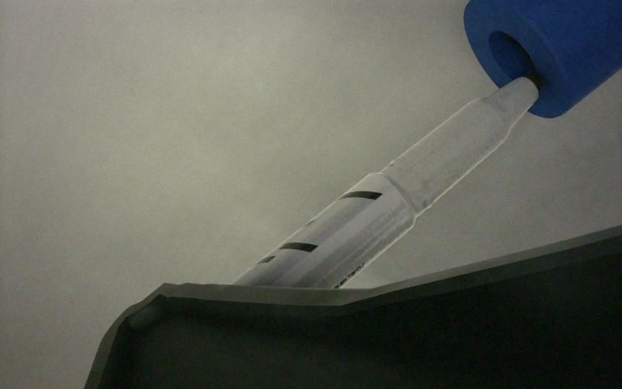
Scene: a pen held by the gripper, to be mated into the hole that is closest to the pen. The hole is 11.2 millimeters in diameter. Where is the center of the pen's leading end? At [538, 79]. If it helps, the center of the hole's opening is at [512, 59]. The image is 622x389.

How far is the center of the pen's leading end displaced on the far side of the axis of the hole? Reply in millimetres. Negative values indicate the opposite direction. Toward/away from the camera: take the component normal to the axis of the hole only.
-3.1
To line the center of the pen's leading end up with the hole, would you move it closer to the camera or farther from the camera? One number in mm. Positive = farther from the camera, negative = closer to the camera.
3.1
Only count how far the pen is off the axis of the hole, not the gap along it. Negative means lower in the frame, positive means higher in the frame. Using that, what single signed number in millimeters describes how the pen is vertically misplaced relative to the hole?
-5.1 mm
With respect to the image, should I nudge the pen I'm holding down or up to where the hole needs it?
up
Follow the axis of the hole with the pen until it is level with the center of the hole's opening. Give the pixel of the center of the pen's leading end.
[539, 79]
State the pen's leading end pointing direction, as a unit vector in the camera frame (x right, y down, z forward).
[0.76, -0.60, 0.23]
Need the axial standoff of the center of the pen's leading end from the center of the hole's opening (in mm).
0.1 mm
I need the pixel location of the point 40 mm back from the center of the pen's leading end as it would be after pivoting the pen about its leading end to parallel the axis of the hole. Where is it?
[340, 234]
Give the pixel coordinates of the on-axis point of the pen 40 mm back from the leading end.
[349, 234]
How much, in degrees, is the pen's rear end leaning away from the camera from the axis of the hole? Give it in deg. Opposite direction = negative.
-8
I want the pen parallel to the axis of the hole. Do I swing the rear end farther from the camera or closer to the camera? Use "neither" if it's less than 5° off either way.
farther
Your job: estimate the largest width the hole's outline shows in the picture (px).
69 px
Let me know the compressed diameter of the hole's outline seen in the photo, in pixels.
31 px
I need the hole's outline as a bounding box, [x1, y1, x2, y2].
[488, 30, 537, 88]
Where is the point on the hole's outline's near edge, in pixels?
[524, 49]
